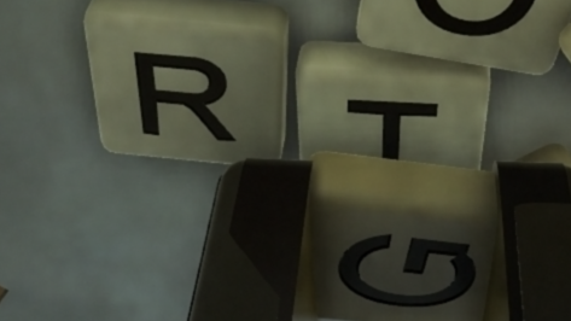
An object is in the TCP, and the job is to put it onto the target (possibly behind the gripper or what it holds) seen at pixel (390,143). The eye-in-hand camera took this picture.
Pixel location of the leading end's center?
(405, 227)
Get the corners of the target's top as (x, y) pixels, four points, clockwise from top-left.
(292, 67), (493, 76), (476, 210), (299, 201)
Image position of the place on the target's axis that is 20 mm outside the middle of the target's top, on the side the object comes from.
(379, 313)
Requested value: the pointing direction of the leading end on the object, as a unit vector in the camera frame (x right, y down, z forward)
[0.04, -0.67, 0.74]
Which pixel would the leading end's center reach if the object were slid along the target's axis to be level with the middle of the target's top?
(409, 127)
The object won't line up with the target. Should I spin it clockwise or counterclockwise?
Spin it 7° counterclockwise.
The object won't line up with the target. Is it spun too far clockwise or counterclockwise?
It's spun 7° too far clockwise.
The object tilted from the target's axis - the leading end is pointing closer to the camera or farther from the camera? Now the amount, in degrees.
closer, 4 degrees
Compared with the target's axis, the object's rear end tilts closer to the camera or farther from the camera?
farther
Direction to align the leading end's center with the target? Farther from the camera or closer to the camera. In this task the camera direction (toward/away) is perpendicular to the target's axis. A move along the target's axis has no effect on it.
farther
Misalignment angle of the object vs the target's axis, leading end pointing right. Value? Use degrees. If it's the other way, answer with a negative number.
-1
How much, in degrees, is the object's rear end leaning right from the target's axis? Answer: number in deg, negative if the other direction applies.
1
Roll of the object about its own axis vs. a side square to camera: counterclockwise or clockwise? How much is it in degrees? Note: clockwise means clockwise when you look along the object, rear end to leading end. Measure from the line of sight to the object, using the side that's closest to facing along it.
clockwise, 8 degrees
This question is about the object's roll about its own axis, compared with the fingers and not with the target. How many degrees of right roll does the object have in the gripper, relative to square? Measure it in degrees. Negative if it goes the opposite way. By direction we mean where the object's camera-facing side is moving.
7
